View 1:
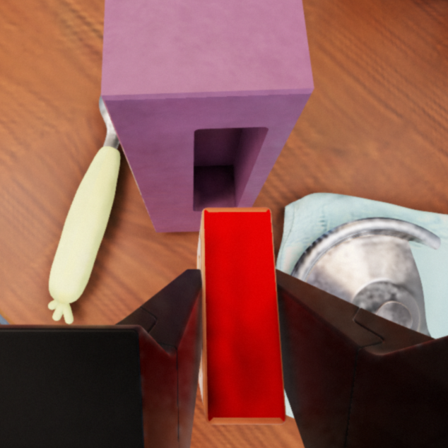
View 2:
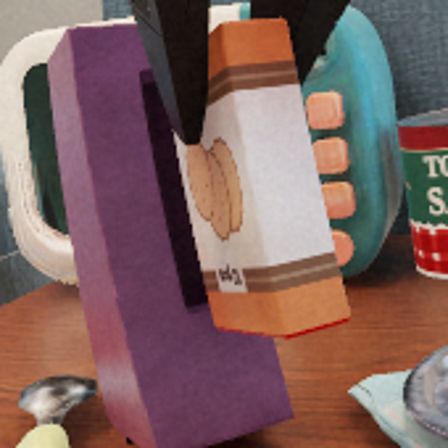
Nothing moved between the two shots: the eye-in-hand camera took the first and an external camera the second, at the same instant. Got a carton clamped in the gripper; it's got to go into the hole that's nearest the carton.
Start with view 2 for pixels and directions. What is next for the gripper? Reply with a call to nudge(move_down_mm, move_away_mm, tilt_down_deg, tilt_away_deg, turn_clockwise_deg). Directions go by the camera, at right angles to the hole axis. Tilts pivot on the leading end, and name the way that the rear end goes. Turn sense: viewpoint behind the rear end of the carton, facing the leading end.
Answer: nudge(-4.5, 0.1, 1, 1, -1)
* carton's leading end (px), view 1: [223, 238]
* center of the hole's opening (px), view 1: [220, 180]
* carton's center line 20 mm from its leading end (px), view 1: [225, 298]
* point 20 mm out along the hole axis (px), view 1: [223, 238]
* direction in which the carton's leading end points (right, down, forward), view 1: [0.00, -0.96, 0.29]
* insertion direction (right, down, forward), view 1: [-0.02, -0.96, 0.28]
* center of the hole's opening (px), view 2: [189, 187]
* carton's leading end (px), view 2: [215, 196]
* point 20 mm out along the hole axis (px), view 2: [211, 180]
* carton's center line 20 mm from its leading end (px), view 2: [239, 188]
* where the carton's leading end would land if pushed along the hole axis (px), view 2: [193, 202]
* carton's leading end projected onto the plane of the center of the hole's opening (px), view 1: [221, 185]
